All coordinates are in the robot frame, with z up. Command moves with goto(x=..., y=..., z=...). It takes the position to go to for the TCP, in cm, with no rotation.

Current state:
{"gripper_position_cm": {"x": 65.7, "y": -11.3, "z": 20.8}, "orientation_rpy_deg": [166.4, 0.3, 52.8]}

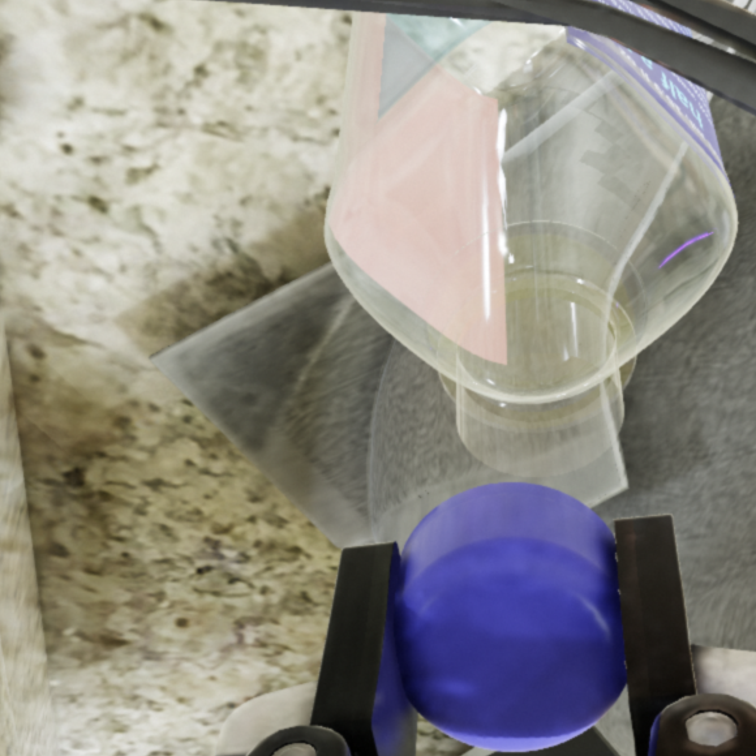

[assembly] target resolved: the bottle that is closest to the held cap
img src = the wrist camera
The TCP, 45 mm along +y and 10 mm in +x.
goto(x=66.7, y=-6.8, z=20.8)
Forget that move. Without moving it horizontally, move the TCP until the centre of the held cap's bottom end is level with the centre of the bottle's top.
goto(x=65.7, y=-11.3, z=17.4)
